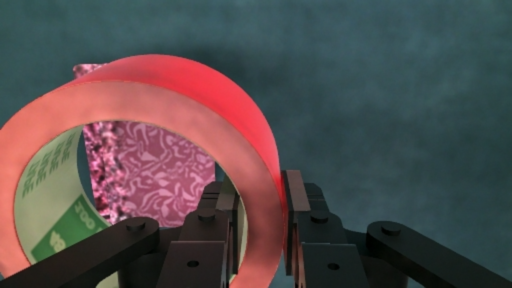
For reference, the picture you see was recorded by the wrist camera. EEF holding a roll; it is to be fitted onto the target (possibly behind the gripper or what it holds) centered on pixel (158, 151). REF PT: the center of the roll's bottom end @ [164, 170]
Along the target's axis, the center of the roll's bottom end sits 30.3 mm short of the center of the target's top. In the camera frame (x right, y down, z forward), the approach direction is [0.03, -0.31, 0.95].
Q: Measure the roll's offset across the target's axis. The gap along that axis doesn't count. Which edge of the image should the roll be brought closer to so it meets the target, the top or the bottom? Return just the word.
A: bottom
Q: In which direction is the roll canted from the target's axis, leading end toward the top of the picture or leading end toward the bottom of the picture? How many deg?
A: up, 2 degrees
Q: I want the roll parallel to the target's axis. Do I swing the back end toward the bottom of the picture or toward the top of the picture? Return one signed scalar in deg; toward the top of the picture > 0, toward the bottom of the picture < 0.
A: 2
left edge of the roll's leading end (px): [50, 169]
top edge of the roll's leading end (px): [154, 54]
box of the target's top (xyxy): [91, 64, 217, 228]
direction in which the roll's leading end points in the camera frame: [0.02, -0.35, 0.94]
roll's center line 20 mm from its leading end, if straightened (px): [152, 189]
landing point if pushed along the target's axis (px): [178, 148]
